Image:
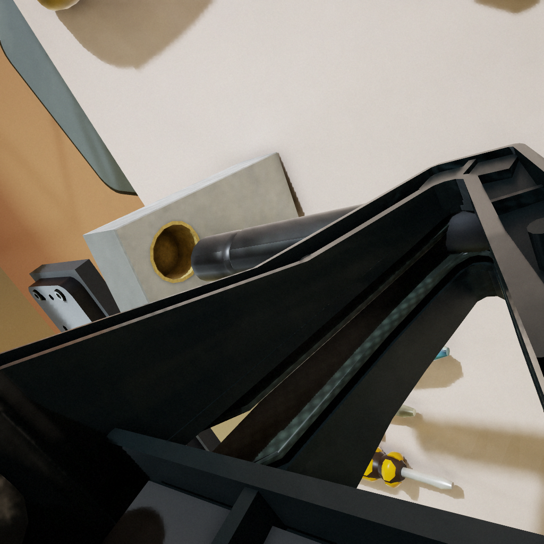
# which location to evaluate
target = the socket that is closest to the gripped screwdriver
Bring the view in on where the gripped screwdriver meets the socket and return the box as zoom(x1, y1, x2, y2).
zoom(60, 110, 380, 430)
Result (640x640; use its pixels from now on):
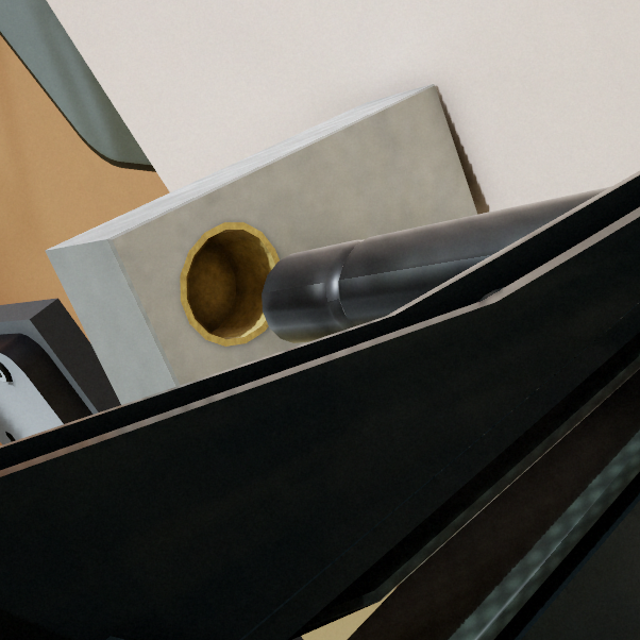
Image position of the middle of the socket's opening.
[234, 284]
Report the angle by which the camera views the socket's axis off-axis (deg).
36°
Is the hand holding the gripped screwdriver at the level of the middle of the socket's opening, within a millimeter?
No
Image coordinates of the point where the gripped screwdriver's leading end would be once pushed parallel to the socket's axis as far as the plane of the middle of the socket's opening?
[184, 307]
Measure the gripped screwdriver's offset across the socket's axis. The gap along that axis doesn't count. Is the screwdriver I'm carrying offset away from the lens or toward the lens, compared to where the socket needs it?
It's offset toward the lens.
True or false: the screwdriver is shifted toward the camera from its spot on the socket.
True
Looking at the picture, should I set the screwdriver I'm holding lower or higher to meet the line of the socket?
higher
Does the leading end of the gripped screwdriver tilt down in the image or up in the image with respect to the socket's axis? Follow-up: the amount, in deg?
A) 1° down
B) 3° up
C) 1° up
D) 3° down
D
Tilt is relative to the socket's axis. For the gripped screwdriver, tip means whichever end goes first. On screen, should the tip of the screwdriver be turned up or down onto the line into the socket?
up
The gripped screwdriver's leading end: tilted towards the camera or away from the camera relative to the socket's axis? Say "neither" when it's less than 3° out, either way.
neither
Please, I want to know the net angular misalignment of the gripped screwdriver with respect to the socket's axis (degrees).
3°
